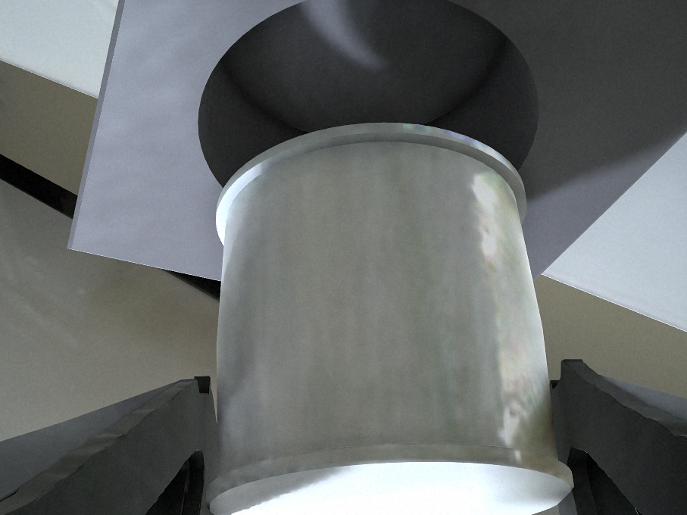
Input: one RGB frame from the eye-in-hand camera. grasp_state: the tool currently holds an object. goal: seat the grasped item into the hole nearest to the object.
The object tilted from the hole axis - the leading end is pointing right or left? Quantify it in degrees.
0°
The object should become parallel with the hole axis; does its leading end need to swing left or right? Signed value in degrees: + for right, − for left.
0
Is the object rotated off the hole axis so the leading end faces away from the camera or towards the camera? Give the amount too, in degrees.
Towards, 9°
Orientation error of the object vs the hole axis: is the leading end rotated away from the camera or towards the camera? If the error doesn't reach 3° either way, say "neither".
Towards
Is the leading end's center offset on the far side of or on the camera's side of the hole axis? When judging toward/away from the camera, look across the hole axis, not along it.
Far side
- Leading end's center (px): (369, 216)
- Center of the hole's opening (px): (367, 137)
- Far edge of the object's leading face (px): (373, 283)
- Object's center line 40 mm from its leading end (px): (385, 465)
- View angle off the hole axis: 44°
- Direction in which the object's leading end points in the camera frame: [-0.03, -0.90, 0.44]
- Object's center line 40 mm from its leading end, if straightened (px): (382, 449)
